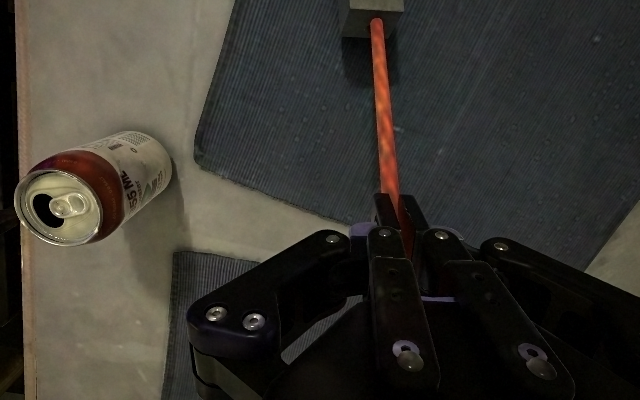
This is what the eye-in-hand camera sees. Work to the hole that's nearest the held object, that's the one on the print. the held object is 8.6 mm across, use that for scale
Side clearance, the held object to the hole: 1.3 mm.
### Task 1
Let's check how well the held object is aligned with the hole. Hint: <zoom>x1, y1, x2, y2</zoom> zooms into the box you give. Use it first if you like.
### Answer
<zoom>330, 0, 430, 100</zoom>
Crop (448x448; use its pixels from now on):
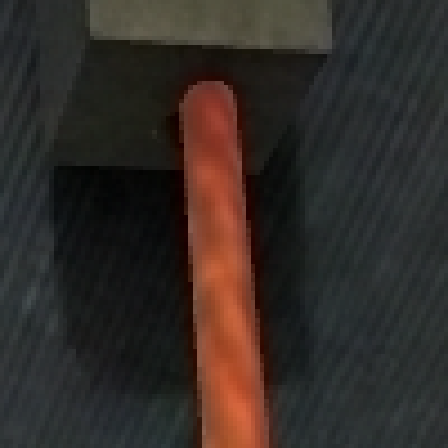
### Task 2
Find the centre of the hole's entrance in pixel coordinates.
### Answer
[187, 130]
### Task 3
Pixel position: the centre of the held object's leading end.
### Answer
[207, 104]
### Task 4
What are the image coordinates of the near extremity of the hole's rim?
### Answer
[185, 110]
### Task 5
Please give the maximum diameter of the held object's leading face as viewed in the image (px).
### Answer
56 px
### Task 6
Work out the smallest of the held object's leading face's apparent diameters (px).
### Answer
50 px
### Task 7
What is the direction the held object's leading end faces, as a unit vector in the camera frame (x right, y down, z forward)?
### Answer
[0.04, -0.83, 0.55]
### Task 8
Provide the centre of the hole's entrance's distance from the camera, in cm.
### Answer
30.9 cm
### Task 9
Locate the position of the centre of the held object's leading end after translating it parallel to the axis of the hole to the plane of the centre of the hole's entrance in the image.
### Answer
[205, 66]
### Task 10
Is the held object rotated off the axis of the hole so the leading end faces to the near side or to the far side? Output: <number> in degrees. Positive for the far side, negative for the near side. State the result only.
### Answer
26
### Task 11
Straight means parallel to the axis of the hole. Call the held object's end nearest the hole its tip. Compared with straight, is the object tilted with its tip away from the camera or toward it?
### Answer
It's tilted with its tip away from the camera.
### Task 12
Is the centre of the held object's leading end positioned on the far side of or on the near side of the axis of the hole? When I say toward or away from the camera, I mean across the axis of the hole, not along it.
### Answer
Near side
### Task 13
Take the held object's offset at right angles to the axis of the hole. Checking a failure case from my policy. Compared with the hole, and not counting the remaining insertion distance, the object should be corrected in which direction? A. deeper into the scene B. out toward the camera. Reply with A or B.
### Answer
A
